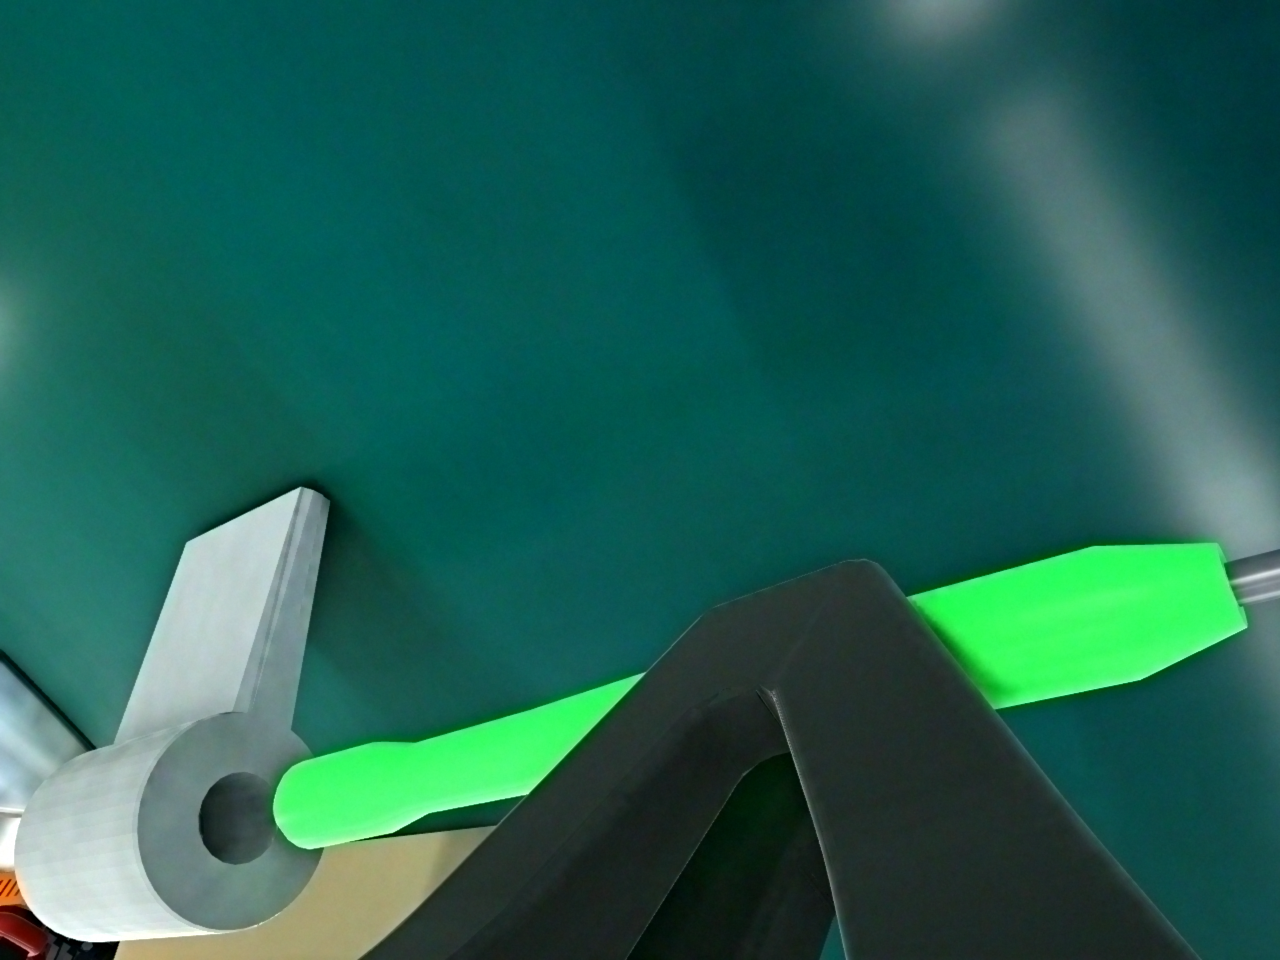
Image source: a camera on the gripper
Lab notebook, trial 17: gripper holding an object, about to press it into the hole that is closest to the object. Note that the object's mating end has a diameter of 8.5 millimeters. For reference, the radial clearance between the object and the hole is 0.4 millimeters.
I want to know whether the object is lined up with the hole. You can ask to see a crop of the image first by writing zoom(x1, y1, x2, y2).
zoom(50, 600, 410, 960)
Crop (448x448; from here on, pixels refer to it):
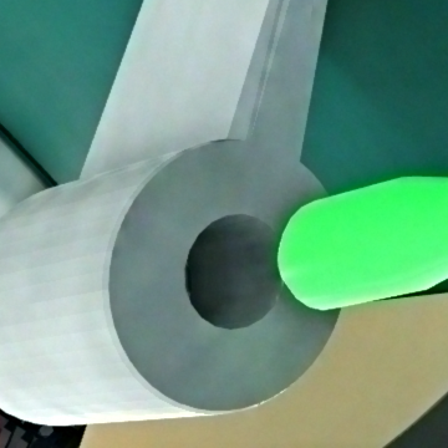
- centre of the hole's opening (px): (236, 270)
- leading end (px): (304, 258)
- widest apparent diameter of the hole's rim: 117 px
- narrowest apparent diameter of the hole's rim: 100 px
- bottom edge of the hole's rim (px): (241, 328)
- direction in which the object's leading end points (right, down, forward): [-0.80, 0.31, 0.51]
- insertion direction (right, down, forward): [-0.77, 0.29, 0.57]
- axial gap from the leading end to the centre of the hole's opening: 9.3 mm
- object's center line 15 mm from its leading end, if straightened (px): (419, 237)
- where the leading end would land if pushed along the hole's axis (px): (242, 270)
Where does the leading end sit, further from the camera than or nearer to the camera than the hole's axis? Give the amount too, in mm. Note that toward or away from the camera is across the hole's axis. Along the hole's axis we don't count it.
further, 0.5 mm
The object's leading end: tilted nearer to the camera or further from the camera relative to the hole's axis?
nearer
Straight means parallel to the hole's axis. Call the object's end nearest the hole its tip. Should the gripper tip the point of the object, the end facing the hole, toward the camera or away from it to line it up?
Away from it
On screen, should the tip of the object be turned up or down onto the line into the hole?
up
